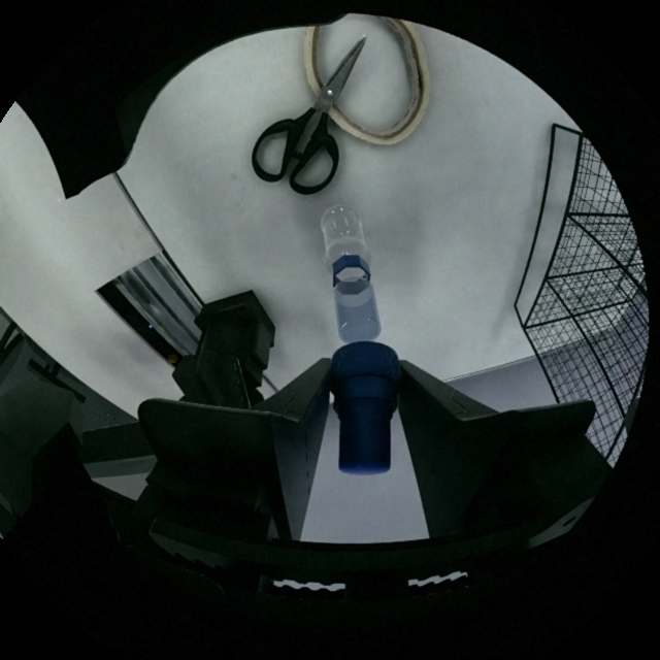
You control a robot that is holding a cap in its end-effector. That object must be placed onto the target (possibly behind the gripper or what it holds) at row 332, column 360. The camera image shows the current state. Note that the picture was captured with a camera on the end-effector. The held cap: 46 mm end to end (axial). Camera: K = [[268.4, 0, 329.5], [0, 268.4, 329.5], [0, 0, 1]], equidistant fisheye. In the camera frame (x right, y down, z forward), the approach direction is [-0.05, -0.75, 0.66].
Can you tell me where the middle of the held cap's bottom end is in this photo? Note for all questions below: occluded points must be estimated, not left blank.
(365, 361)
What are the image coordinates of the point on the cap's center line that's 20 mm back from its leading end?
(365, 405)
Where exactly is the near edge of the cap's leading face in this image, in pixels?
(361, 340)
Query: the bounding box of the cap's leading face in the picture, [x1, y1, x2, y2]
[331, 340, 398, 378]
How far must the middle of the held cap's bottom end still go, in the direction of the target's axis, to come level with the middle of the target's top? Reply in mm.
19 mm
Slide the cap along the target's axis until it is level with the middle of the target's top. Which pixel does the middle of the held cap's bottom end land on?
(359, 326)
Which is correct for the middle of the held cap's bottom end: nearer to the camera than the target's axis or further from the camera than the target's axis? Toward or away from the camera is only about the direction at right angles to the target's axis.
nearer
